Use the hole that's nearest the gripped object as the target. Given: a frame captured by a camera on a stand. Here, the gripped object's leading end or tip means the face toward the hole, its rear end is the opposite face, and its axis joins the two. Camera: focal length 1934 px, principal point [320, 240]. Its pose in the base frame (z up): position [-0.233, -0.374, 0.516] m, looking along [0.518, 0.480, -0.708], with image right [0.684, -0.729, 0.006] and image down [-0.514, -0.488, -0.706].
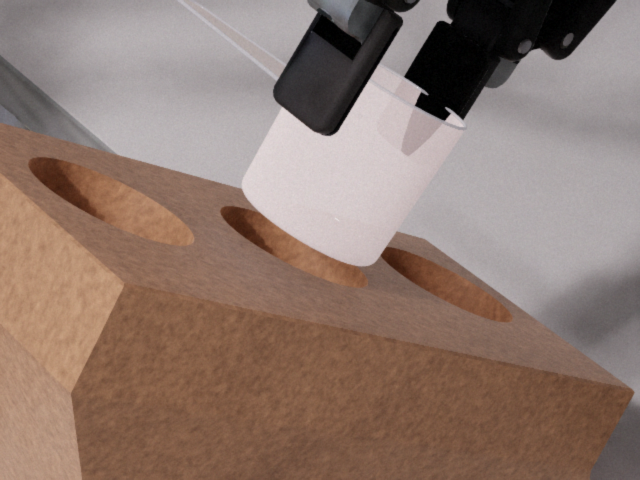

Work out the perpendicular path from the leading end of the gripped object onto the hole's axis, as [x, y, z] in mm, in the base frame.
[-0.3, 0.0, 0.2]
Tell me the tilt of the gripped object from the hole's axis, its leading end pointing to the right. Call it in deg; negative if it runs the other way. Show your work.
Leading end at [304, 227]
30 mm back along its center line: [360, 137]
If it were straight, that would be at [353, 133]
The difference has a component of 7.9 px to the right
At about 3.6 px/mm, that's 7.9 / 3.6 = 2.2 mm
Its rear end leans asin(2.2 / 30) = 4° that way, so its leading end points to the left
Answer: -4
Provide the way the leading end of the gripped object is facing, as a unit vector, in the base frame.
[-0.67, 0.06, -0.74]
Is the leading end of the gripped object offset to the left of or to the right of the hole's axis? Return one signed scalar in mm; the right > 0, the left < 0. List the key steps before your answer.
Leading end at [304, 227], hole at [294, 246]
Gap along the axis ≈ 6.1 mm
Pushed straight in, it lands at [295, 246]
Its miss has a component of 0.6 px to the right
Scale that way ≈ 3.55 px/mm
Offset = 0.6 / 3.55 = 0.2 mm
Answer: 0.2
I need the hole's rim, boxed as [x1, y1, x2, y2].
[220, 206, 368, 287]
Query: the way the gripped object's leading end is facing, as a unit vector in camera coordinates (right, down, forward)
[-0.51, 0.83, 0.20]
